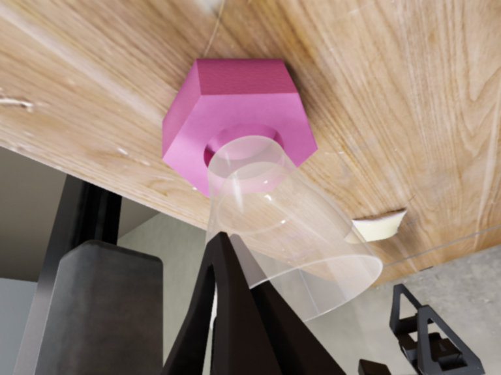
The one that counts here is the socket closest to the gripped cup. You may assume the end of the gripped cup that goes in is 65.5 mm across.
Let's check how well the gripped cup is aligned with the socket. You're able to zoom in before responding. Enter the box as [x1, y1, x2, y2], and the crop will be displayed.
[60, 85, 350, 375]
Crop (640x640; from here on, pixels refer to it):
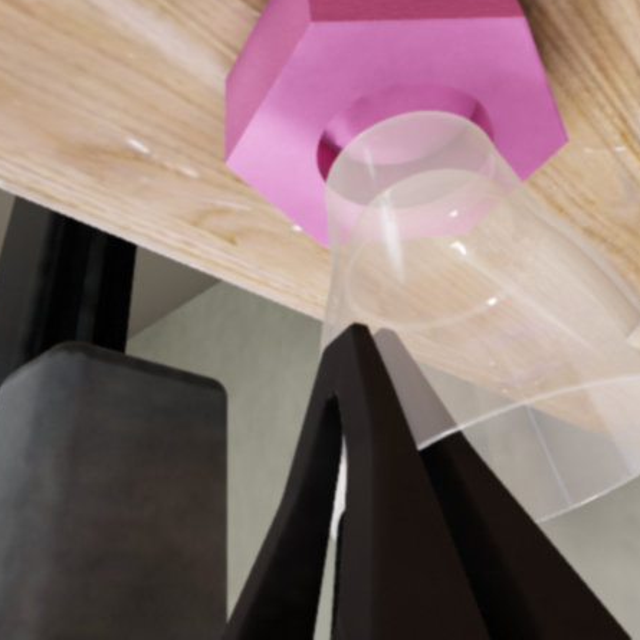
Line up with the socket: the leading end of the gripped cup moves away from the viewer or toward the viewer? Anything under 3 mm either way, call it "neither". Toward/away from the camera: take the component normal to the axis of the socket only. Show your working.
Leading end at [410, 177], socket at [406, 152]
Gap along the axis ≈ 16.9 mm
Pushed straight in, it lands at [402, 143]
Its miss has a component of 10.4 px toward the viewer
Scale that way ≈ 1.85 px/mm
Offset = 10.4 / 1.85 = 5.6 mm
=> away
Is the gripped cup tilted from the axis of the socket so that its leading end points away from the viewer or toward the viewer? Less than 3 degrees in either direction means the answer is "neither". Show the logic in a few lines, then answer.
If it were straight, the gripped cup would be seen about 50° from end-on
It's seen about 46° from end-on
Its rear end leans 50 - 46 = 4° toward the viewer, so its leading end points away from the viewer
=> away
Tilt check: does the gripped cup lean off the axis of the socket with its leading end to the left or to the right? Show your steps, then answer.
Leading end at [410, 177]
50 mm back along its center line: [453, 290]
If it were straight, that would be at [439, 301]
The difference has a component of 16.2 px to the right
At about 3.34 px/mm, that's 16.2 / 3.34 = 4.9 mm
Its rear end leans asin(4.9 / 50) = 6° that way, so its leading end points to the left
=> left
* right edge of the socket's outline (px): [493, 132]
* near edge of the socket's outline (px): [391, 85]
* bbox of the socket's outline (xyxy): [316, 82, 493, 208]
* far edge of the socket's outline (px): [419, 205]
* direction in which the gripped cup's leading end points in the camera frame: [-0.27, -0.72, 0.64]
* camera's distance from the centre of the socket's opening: 22.5 cm
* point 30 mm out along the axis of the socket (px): [421, 215]
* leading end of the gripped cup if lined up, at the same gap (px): [415, 187]
